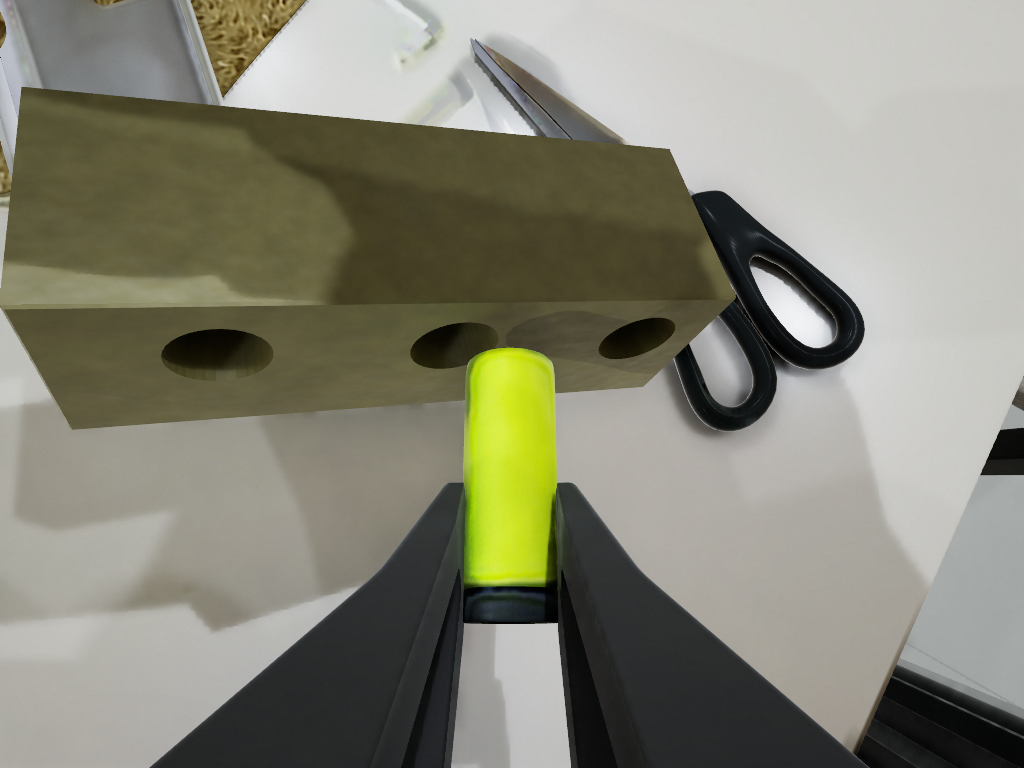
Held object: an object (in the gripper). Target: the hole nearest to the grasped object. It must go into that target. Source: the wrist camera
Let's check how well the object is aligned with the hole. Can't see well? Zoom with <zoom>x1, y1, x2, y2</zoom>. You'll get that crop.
<zoom>210, 130, 750, 670</zoom>
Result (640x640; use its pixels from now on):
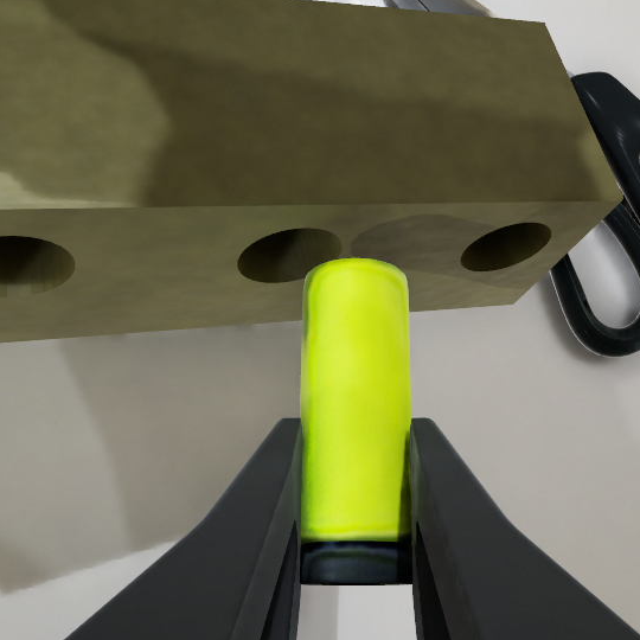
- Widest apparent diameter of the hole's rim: 107 px
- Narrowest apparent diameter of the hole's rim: 51 px
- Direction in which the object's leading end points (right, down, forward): [0.00, -0.93, 0.36]
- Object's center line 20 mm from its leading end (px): (355, 393)
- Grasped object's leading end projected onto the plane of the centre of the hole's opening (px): (344, 232)
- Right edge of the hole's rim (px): (342, 244)
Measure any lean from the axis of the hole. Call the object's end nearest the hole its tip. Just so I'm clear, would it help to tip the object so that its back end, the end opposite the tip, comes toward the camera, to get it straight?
Yes
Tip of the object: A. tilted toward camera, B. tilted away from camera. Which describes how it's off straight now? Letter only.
A
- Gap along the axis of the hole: 8.6 mm
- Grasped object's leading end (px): (355, 276)
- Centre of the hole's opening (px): (290, 257)
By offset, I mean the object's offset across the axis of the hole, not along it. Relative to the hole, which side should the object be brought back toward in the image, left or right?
Left
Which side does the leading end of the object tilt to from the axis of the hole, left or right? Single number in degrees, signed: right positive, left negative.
14
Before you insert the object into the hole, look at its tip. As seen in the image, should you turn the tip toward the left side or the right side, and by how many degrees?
The left side, 14 degrees
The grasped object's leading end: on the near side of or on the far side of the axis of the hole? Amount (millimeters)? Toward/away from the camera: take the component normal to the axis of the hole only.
4.0 mm to the near side
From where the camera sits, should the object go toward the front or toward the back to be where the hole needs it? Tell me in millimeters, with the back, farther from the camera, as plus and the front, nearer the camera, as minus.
+4.0 mm
